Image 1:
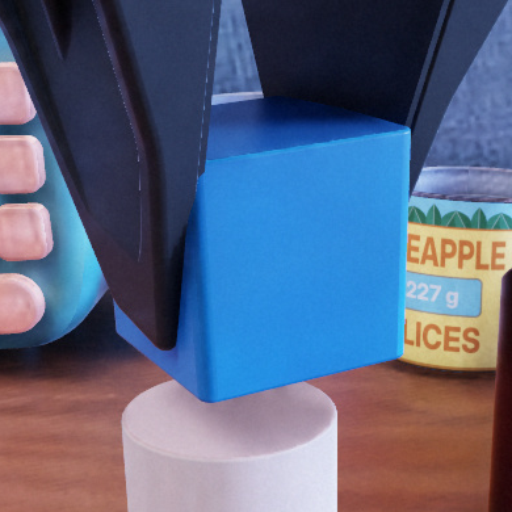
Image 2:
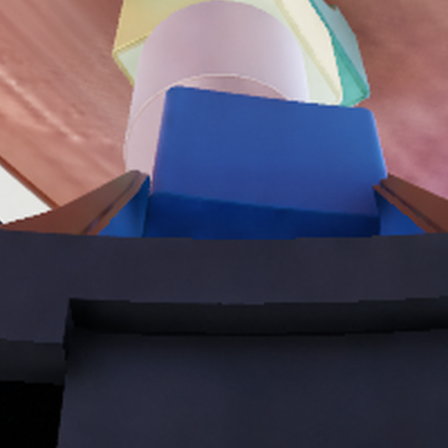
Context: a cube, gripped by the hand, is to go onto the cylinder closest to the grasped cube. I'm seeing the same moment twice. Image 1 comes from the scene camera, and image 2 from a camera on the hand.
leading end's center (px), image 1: [255, 343]
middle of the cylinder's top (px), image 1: [228, 410]
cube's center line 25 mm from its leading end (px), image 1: [249, 156]
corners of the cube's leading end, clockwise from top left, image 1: [112, 331], [296, 292], [410, 357], [204, 406]
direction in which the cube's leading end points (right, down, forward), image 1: [0.05, 0.91, 0.41]
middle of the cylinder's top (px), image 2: [220, 157]
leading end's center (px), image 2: [255, 182]
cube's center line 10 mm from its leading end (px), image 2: [256, 219]
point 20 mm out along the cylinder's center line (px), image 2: [219, 228]
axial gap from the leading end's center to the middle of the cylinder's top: 8.1 mm
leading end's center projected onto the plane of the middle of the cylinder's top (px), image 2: [254, 154]
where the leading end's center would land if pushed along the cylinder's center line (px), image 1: [256, 400]
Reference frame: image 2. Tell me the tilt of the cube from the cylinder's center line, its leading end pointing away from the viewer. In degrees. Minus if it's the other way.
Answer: -1
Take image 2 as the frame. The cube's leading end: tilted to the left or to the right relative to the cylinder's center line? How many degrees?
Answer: right, 1°
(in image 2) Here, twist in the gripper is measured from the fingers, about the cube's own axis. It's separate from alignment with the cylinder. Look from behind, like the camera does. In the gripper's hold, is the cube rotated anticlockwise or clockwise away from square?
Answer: It's rotated clockwise by 9 degrees.
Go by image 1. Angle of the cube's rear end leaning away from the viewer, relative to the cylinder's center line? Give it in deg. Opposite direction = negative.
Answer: -1
